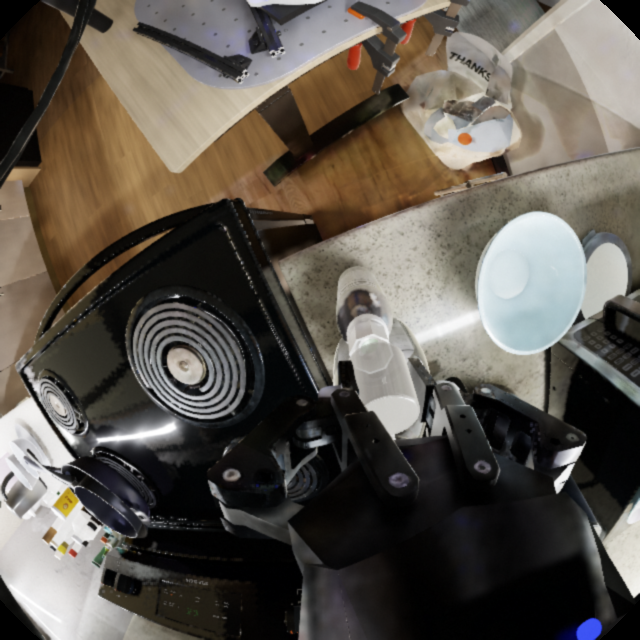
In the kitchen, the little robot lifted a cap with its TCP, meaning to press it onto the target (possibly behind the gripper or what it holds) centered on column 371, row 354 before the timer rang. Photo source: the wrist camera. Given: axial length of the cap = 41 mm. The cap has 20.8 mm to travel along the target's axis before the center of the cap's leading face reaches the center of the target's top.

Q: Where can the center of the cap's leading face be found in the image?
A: [376, 365]
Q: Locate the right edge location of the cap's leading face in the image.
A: [404, 359]
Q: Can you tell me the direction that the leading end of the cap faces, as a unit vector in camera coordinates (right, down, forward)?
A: [0.00, -0.52, 0.85]
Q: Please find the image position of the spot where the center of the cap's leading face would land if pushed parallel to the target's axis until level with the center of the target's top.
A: [373, 351]
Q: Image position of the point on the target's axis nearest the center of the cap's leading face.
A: [374, 369]
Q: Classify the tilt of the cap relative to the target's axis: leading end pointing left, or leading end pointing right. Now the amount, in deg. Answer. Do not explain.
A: 1° left
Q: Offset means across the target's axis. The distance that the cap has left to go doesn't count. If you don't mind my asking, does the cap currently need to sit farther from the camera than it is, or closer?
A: farther
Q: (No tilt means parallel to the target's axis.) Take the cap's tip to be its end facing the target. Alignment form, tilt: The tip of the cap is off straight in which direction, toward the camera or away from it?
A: The tip is off straight by 13° toward the camera.
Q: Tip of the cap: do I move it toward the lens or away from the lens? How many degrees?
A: Away from the lens, 13°
